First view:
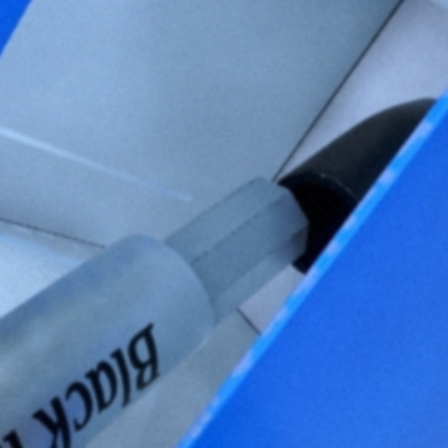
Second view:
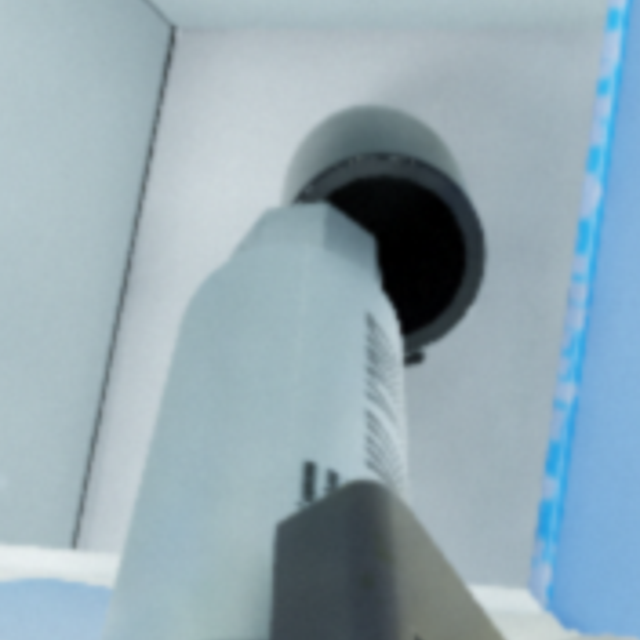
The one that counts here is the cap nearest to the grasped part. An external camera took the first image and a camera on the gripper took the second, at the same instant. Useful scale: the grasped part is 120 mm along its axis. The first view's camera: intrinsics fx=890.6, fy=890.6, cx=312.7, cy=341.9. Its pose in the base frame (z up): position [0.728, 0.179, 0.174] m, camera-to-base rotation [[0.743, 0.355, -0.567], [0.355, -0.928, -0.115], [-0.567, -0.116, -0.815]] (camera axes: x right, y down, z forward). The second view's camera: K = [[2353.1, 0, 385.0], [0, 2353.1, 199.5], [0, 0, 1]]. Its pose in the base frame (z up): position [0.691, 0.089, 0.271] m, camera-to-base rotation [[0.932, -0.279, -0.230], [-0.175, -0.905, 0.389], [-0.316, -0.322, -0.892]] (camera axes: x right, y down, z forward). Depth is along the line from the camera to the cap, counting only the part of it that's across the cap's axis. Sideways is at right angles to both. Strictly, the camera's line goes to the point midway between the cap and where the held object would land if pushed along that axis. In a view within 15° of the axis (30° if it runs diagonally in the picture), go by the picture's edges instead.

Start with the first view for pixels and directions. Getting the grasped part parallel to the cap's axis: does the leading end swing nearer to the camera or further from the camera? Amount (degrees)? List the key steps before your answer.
If it were straight, the grasped part would be seen about 43° from end-on
It's seen about 46° from end-on
Its back end leans 46 - 43 = 3° further from the camera, so its leading end points nearer to the camera
Final answer: further, 3°
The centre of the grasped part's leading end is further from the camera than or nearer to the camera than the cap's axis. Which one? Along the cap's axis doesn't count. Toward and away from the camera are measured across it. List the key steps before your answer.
The first view: leading end at (271, 219), cap at (318, 230)
The second view: leading end at (306, 275), cap at (382, 257)
Let g be the gap along the axis, d the offset away from the first view's camera, and s the offset downward in the first view
s ≈ -6.6 mm
In the first view it looks 5.2 mm out along the axis: 0.66 g + 0.75 d + 0.02 s = 5.2
In the second view it looks -8.1 mm across the axis (right is positive): -0.57 d + 0.82 s = -8.1
Solving: g = 2.7 mm, d = 4.7 mm
Final answer: further
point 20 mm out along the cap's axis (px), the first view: (255, 284)
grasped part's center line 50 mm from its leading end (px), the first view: (65, 376)
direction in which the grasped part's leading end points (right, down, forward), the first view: [0.54, -0.53, 0.65]
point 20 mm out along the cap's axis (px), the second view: (389, 307)
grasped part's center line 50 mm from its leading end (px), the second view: (288, 447)
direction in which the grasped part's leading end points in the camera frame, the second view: [0.00, -0.26, 0.97]
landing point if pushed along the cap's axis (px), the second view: (306, 268)
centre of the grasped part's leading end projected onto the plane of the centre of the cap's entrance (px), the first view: (279, 213)
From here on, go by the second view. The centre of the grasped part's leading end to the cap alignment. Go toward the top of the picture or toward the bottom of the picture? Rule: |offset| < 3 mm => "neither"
neither
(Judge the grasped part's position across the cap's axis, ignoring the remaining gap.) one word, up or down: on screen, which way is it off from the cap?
down
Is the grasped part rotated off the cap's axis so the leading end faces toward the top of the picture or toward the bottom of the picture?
up
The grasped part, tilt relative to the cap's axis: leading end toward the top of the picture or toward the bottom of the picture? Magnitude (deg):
up, 2°
